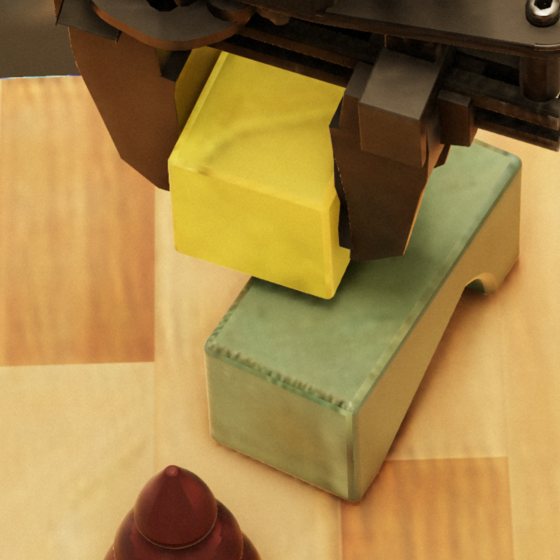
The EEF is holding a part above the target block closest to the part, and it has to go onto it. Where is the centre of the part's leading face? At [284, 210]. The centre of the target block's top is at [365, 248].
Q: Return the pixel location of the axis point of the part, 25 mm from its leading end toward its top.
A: [277, 127]
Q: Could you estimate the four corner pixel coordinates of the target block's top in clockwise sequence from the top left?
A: [375, 92], [525, 155], [354, 413], [199, 344]
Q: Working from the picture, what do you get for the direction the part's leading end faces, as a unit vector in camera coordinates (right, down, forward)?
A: [0.01, 0.55, 0.83]
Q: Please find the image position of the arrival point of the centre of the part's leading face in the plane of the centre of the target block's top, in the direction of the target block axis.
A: [285, 227]
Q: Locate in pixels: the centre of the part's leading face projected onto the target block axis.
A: [365, 231]
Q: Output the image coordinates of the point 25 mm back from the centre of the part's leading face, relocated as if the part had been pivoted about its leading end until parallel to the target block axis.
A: [280, 118]
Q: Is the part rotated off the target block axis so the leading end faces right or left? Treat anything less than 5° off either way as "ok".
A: ok
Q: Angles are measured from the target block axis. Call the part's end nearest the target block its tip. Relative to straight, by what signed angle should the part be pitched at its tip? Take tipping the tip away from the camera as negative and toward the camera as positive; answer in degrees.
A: +4°
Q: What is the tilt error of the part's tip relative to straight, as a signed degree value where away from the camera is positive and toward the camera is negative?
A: +4°
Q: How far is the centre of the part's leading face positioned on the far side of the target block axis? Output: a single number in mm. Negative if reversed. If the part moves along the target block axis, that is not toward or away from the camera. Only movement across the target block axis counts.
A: 5.0
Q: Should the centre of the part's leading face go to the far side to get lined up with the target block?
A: no
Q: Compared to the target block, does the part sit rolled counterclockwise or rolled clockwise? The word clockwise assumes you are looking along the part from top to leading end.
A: counterclockwise
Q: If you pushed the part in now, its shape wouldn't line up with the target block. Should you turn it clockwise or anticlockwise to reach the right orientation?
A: Turn it clockwise.
